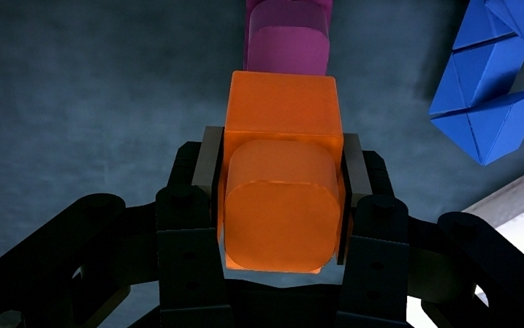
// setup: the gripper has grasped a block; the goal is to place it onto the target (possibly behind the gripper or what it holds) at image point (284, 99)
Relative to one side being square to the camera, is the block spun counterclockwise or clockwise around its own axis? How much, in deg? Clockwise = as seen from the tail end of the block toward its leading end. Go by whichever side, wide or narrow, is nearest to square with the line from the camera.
3° clockwise
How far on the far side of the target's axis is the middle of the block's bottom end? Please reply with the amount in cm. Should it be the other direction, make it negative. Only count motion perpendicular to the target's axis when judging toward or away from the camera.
-0.2
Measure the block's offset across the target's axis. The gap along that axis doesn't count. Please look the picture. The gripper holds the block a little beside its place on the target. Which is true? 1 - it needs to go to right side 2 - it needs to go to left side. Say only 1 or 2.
1
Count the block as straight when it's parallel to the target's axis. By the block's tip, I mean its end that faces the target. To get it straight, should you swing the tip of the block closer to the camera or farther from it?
closer
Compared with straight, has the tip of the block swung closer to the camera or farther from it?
farther
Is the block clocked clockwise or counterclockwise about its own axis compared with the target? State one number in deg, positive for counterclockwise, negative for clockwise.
1
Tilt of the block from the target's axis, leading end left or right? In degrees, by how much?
1° right
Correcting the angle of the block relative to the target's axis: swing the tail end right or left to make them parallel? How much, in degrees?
1° right
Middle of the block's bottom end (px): [278, 161]
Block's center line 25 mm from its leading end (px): [278, 206]
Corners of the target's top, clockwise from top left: [249, 23], [334, 28], [313, 162], [241, 158]
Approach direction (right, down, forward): [0.00, -0.68, 0.74]
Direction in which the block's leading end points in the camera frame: [0.02, -0.55, 0.83]
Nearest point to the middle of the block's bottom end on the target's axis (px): [286, 165]
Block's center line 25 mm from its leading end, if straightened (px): [279, 216]
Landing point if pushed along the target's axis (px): [277, 95]
